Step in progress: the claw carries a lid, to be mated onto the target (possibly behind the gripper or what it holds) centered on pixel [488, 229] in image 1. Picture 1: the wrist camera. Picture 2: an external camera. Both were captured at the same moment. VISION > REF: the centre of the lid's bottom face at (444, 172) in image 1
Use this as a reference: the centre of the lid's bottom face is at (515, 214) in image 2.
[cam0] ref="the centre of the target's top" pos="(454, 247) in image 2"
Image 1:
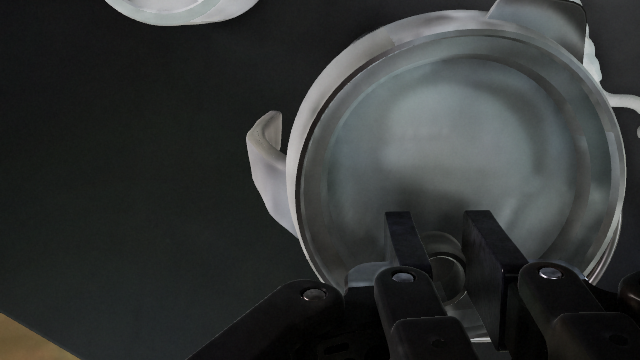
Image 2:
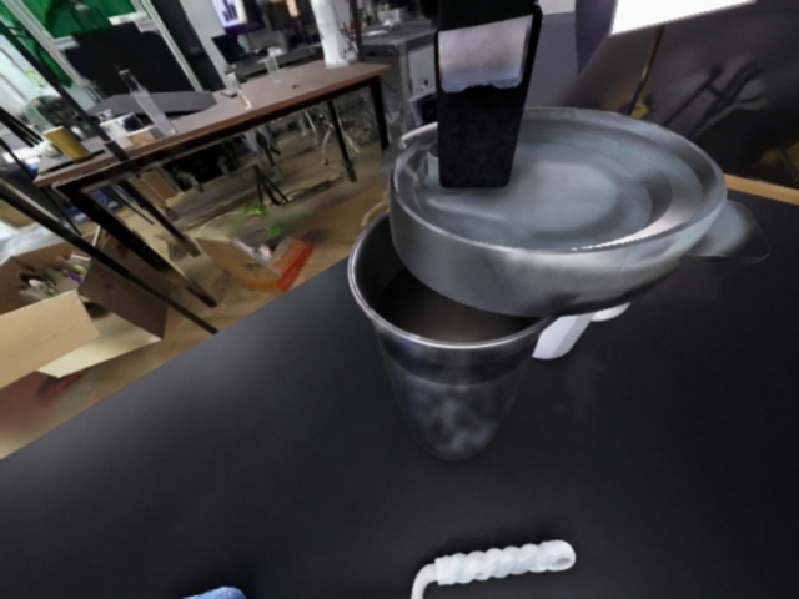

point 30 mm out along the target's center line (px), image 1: (517, 273)
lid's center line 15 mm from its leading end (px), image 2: (525, 174)
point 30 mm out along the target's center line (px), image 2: (457, 164)
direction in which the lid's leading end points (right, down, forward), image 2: [0.14, 0.60, 0.79]
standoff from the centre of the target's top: 4.4 mm
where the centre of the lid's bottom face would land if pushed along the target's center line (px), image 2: (513, 224)
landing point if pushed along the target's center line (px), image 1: (441, 168)

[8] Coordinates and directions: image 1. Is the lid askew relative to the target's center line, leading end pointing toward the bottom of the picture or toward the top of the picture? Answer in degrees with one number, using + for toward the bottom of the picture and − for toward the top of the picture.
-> 0

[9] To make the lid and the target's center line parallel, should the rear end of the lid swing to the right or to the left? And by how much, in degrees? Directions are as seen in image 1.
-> left, 1°

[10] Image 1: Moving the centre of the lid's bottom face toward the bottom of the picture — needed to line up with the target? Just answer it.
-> yes

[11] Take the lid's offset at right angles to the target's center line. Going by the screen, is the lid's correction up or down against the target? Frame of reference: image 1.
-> The correction is down on the screen.

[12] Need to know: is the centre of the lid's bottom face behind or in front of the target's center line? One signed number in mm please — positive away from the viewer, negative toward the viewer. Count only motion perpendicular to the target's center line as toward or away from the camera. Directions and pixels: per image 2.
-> +16.1

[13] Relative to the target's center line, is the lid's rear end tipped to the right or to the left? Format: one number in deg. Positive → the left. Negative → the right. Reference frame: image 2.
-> 0

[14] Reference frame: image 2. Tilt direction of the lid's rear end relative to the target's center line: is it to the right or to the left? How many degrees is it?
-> 0°
